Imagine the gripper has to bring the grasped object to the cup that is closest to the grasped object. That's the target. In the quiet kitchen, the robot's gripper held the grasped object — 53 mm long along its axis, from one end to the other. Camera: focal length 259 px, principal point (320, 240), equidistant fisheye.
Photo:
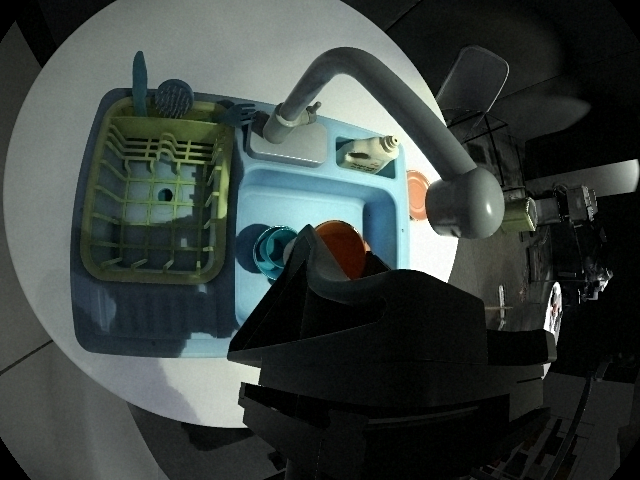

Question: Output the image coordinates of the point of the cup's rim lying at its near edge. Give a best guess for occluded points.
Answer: (267, 249)
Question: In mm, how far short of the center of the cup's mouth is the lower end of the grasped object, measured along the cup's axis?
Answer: Unclear at this size: probably 64 to 91 mm. A closer look would help.
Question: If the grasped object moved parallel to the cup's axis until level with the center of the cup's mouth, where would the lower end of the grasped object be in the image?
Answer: (275, 257)
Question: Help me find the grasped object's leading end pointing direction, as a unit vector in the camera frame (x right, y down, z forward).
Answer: [-0.45, 0.07, 0.89]
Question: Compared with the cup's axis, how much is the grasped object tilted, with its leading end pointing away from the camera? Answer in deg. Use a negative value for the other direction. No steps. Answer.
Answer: -0.5
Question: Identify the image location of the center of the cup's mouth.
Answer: (285, 248)
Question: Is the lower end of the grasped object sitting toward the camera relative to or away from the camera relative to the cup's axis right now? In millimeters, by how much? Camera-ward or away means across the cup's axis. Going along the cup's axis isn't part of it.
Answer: Toward, 11 mm
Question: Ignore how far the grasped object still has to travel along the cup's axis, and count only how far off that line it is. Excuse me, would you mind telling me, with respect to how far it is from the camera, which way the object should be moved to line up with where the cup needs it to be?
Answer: Farther from the camera
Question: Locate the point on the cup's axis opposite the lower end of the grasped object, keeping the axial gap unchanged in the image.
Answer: (314, 245)
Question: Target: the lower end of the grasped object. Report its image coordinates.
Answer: (301, 257)
